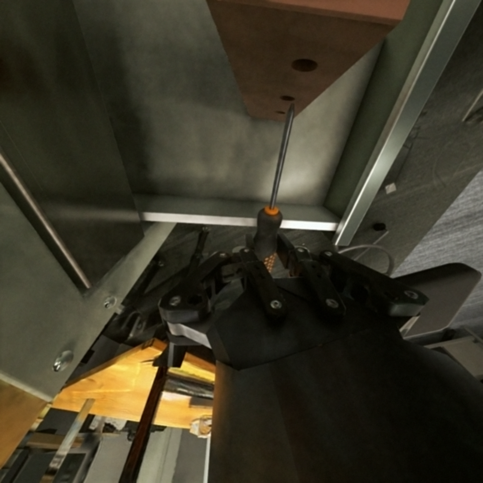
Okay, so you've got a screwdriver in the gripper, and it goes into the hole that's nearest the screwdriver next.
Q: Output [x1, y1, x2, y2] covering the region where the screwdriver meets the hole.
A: [240, 60, 340, 160]
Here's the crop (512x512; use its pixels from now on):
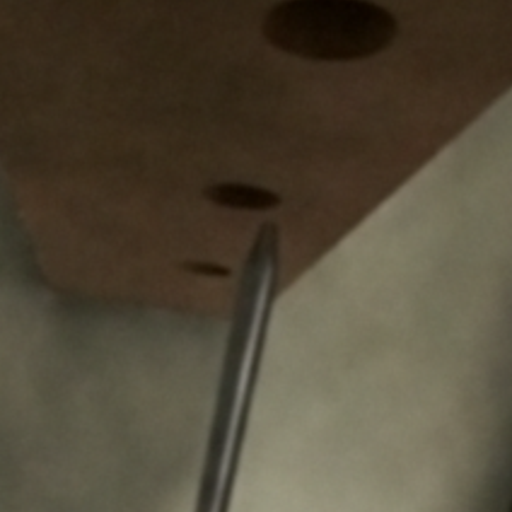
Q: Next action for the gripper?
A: Tilt the screwdriver's back end 3 degrees to the left and 11 degrees nearer to the camera, pivoting on its leading end. Shift the screwdriver 3.9 mm to the left and 2.7 mm further from the camera. Then guide it straight in.
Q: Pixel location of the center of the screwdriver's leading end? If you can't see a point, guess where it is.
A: (269, 221)
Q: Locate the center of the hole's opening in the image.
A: (240, 197)
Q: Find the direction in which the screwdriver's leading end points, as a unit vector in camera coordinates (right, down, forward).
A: [0.05, -0.73, -0.68]
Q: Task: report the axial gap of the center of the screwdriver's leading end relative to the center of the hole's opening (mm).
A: 2.3
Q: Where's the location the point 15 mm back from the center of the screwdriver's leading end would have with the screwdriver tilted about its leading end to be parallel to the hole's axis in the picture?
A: (232, 381)
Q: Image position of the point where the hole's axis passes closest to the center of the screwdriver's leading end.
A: (235, 223)
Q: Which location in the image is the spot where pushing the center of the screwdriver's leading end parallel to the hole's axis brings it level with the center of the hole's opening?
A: (276, 194)
